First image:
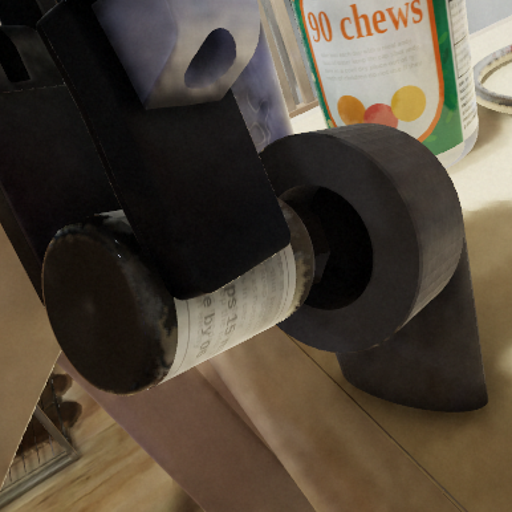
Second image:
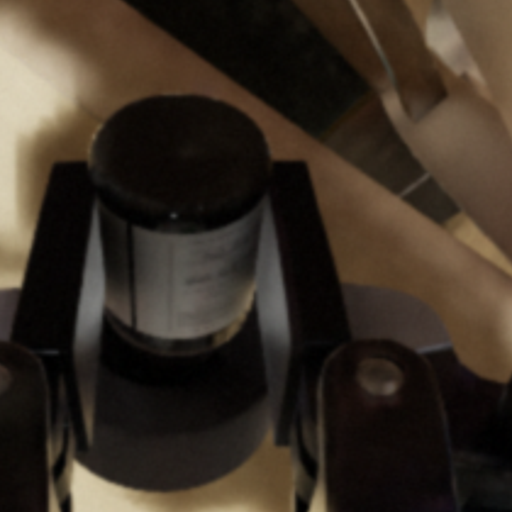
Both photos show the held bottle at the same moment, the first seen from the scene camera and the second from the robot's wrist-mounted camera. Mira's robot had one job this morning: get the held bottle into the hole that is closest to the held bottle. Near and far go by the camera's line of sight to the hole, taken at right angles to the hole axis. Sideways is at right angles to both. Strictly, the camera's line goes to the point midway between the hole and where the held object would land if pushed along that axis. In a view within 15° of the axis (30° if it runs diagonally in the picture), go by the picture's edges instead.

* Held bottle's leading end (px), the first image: [292, 245]
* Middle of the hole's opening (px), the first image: [315, 249]
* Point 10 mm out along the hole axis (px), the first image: [287, 262]
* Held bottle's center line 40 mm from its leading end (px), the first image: [128, 299]
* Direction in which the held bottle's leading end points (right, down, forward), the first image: [0.53, -0.20, 0.83]
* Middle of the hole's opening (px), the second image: [161, 327]
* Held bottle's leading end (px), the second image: [175, 325]
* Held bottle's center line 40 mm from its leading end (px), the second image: [179, 175]
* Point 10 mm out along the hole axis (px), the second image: [161, 294]
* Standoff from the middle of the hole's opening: 4 mm
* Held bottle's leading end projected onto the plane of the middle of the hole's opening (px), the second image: [174, 336]
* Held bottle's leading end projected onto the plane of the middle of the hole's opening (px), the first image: [302, 240]
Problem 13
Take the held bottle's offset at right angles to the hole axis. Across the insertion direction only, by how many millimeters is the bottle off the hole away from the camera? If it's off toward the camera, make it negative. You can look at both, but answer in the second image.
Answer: -2 mm
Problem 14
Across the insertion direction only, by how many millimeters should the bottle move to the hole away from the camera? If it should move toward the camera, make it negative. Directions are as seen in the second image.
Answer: +2 mm
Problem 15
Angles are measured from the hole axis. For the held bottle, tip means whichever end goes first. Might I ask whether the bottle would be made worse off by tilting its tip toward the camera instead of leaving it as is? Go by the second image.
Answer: No
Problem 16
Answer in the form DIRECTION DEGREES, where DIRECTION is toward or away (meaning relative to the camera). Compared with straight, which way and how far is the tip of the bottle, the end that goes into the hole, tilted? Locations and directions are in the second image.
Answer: away 4
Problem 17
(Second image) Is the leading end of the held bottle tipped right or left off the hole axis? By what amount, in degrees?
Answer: 0 deg
